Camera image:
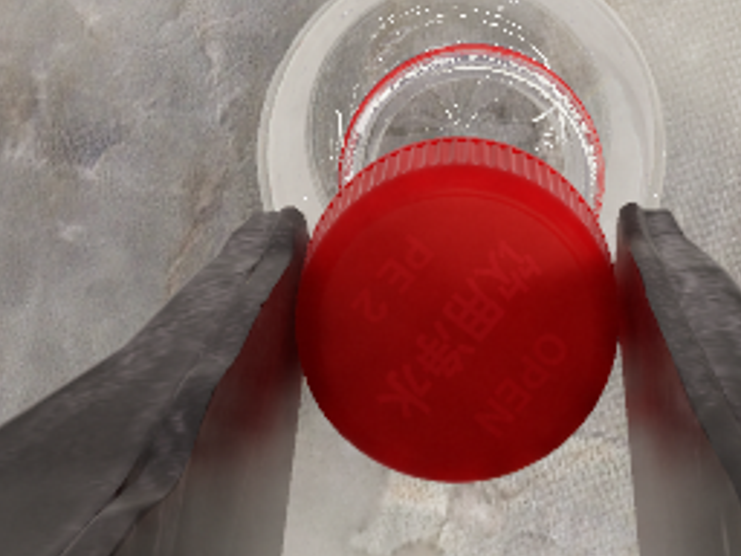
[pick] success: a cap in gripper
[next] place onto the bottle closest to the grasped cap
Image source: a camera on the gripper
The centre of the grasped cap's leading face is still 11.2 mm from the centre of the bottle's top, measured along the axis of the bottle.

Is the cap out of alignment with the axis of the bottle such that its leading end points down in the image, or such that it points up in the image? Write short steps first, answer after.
Leading end at (458,291)
10 mm back along its center line: (457,325)
If it were straight, that would be at (459,307)
The difference has a component of 18.6 px down in the image
At about 12.01 px/mm, that's 18.6 / 12.01 = 1.5 mm
Its back end leans asin(1.5 / 10) = 9° that way, so its leading end points up in the image
Answer: Up

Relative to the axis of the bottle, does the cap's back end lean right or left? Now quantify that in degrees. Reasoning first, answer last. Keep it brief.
Leading end at (458,291)
10 mm back along its center line: (457,325)
If it were straight, that would be at (459,307)
The difference has a component of 1.4 px left
At about 11.77 px/mm, that's 1.4 / 11.77 = 0.1 mm
Its back end leans asin(0.1 / 10) = 1° that way, so its leading end points right
Answer: Left, 1 deg

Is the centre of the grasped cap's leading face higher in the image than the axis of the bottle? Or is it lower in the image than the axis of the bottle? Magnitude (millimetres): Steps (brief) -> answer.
Leading end at (458,291), bottle at (473,185)
Gap along the axis ≈ 11.2 mm
Pushed straight on, it lands at (457,275)
Its miss has a component of 90.4 px down in the image
Scale that way ≈ 10.3 px/mm
Offset = 90.4 / 10.3 = 8.8 mm
Answer: Lower, 8.8 mm

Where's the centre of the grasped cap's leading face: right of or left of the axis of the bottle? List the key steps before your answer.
Leading end at (458,291), bottle at (473,185)
Gap along the axis ≈ 11.2 mm
Pushed straight on, it lands at (457,275)
Its miss has a component of 16.3 px left
Scale that way ≈ 10.15 px/mm
Offset = 16.3 / 10.15 = 1.6 mm
Answer: Left

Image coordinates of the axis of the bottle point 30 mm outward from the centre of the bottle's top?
(481,211)

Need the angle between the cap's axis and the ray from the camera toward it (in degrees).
17 deg

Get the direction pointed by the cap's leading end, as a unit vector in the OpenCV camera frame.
[-0.03, -0.06, 1.00]

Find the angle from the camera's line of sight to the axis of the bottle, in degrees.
4 deg

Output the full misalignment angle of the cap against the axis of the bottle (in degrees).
9 deg
